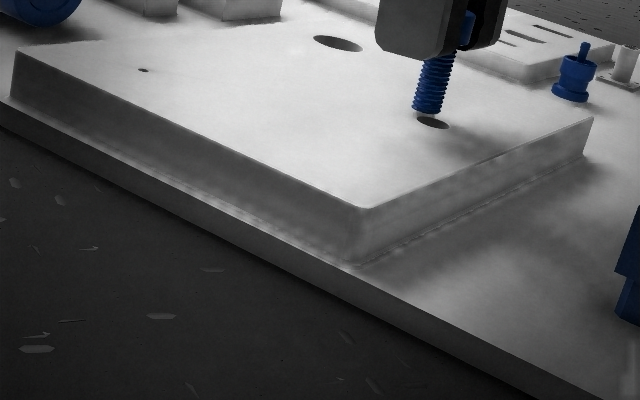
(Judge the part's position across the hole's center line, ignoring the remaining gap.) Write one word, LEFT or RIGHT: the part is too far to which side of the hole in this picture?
LEFT
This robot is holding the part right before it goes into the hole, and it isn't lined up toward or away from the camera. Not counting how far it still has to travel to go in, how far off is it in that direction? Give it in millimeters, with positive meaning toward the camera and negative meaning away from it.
-3.6 mm
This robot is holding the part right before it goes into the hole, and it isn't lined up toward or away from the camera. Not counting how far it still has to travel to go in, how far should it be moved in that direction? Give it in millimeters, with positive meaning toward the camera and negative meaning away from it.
+3.6 mm
